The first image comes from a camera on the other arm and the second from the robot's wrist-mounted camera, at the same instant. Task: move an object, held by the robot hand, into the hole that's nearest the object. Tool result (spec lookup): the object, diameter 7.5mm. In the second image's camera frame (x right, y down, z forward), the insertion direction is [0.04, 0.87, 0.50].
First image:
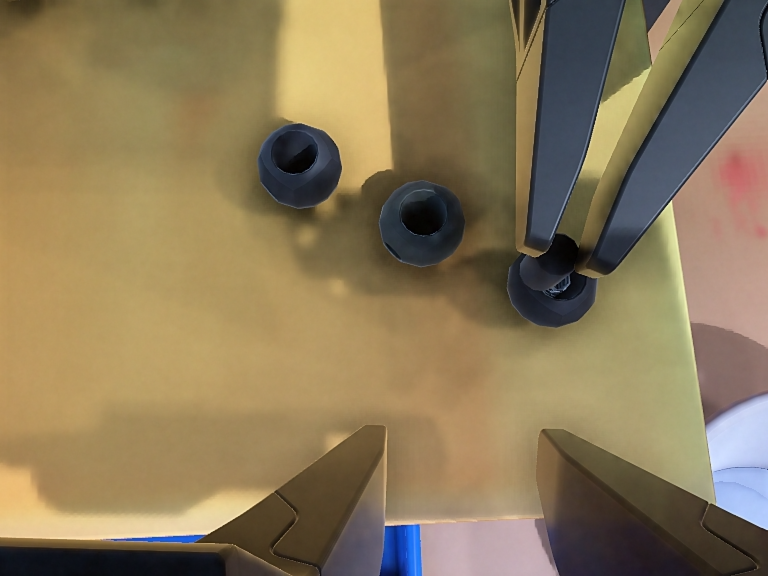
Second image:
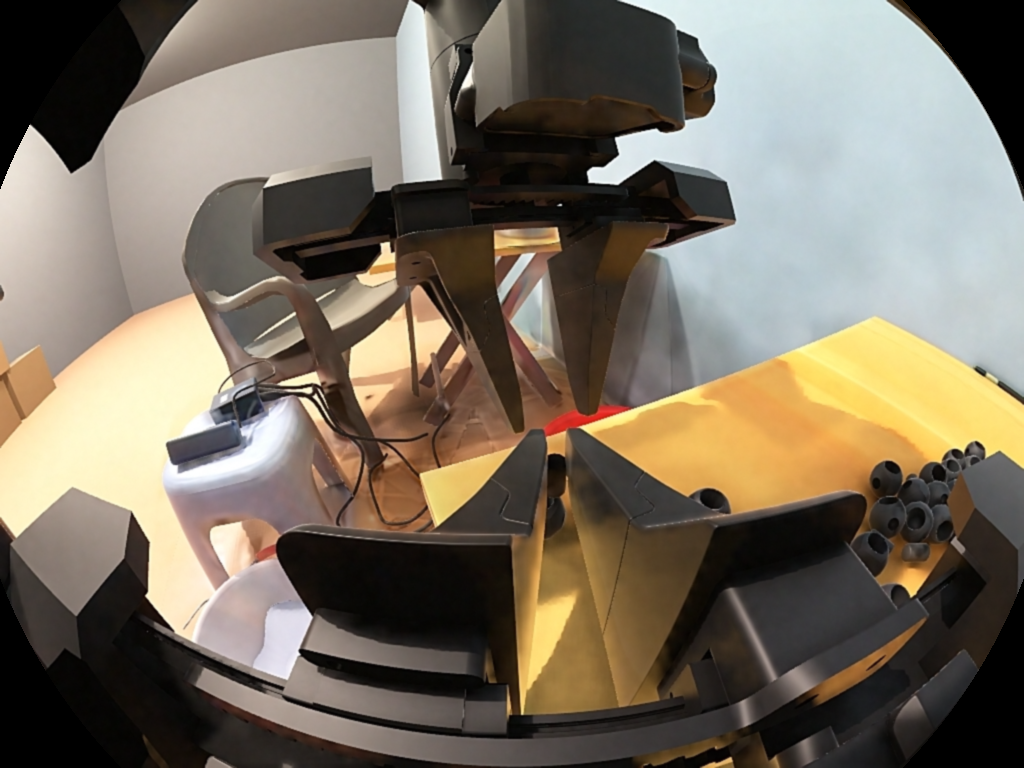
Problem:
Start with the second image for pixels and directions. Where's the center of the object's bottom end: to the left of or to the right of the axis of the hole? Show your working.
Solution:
Leading end at [553, 489], hole at [538, 499]
Gap along the axis ≈ 2.6 mm
Pushed straight in, it lands at [553, 495]
Its miss has a component of 14.2 px right
Scale that way ≈ 3.14 px/mm
Offset = 14.2 / 3.14 = 4.5 mm
So: right
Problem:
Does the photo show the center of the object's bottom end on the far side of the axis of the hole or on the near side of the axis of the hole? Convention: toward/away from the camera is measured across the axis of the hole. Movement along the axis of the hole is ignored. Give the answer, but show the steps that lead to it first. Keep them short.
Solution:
The second image: leading end at [553, 489], hole at [538, 499]
The first image: leading end at [539, 271], hole at [561, 276]
Let g be the gap along the axis, d the offset away from the second image's camera, and s the offset to the right in the second image
s ≈ 4.5 mm
In the second image it looks 3.0 mm out along the axis: 0.68 g + 0.74 d - 0.02 s = 3.0
In the first image it looks -2.6 mm out along the axis: 0.34 g - 0.83 d - 0.45 s = -2.6
Solving: g = 2.6 mm, d = 1.8 mm
So: far side
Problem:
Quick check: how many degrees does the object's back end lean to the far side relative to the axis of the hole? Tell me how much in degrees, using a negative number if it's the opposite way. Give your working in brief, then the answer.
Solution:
Leading end at [553, 489]
10 mm back along its center line: [554, 467]
If it were straight, that would be at [554, 466]
The difference has a component of 0.8 px to the near side
At about 2.25 px/mm, that's 0.8 / 2.25 = 0.4 mm
Its back end leans asin(0.4 / 10) = 2° that way, so its leading end points to the far side
So: -2
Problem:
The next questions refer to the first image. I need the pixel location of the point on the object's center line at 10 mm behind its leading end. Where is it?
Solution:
[553, 257]
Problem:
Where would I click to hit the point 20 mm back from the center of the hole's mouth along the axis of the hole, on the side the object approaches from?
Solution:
[595, 250]
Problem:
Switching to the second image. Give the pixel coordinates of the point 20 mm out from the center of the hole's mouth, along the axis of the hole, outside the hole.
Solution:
[539, 451]
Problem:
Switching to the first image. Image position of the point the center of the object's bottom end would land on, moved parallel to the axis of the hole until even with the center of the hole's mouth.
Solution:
[535, 274]
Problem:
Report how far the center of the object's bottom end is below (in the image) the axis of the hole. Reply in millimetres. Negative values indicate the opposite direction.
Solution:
-0.3
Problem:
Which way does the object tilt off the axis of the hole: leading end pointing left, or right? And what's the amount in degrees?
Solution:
1° left
